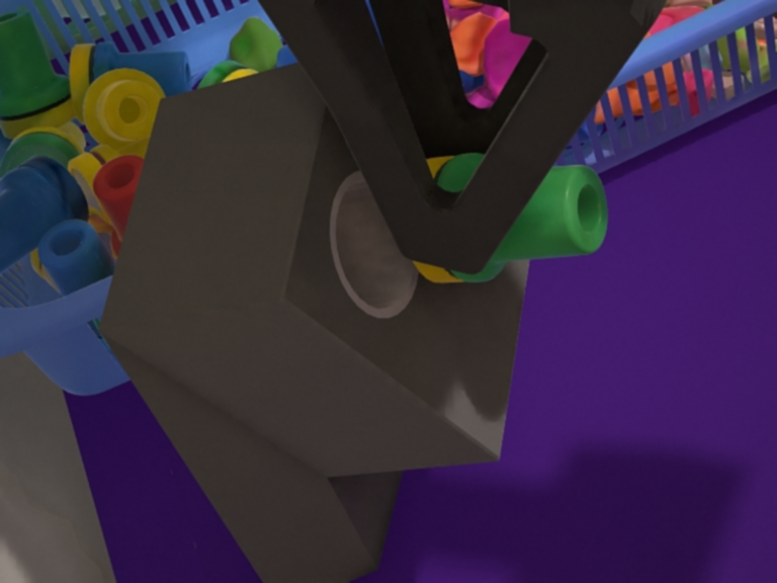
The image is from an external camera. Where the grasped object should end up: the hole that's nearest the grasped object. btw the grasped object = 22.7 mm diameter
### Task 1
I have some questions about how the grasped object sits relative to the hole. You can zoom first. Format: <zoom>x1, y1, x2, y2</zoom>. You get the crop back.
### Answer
<zoom>240, 70, 630, 460</zoom>
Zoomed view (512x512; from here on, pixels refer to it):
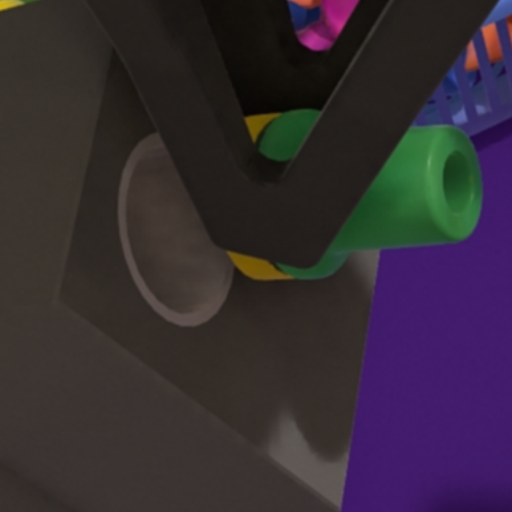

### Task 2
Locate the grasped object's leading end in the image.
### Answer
(255, 198)

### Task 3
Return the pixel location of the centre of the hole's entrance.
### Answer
(178, 228)

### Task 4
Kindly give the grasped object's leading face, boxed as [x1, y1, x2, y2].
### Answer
[210, 116, 297, 279]

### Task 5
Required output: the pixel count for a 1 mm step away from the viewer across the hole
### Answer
4.3

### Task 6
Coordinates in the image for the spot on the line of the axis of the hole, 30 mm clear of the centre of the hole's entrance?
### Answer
(366, 193)

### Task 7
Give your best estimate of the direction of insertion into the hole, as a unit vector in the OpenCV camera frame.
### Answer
[-0.81, 0.13, 0.58]

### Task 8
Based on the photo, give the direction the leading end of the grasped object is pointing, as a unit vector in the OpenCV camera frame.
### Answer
[-0.83, 0.04, 0.56]

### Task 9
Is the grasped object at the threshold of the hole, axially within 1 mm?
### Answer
No

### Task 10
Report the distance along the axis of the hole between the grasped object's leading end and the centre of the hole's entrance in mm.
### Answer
7 mm

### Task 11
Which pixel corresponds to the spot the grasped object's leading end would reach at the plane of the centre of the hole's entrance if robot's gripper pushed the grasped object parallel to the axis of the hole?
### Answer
(215, 205)

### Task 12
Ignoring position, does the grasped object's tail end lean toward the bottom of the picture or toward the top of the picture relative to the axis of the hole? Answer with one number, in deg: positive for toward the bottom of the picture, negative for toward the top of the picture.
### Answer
6

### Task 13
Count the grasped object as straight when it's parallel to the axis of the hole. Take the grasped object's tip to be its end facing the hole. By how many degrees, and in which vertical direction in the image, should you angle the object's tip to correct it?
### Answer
6° down

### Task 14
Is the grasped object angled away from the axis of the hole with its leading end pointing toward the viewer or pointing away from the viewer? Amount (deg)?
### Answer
Toward, 1 degree

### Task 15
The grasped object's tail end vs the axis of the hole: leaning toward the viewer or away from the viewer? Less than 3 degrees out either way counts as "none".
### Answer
none

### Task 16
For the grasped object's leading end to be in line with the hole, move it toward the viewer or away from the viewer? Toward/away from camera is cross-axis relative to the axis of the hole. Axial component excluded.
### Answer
Toward
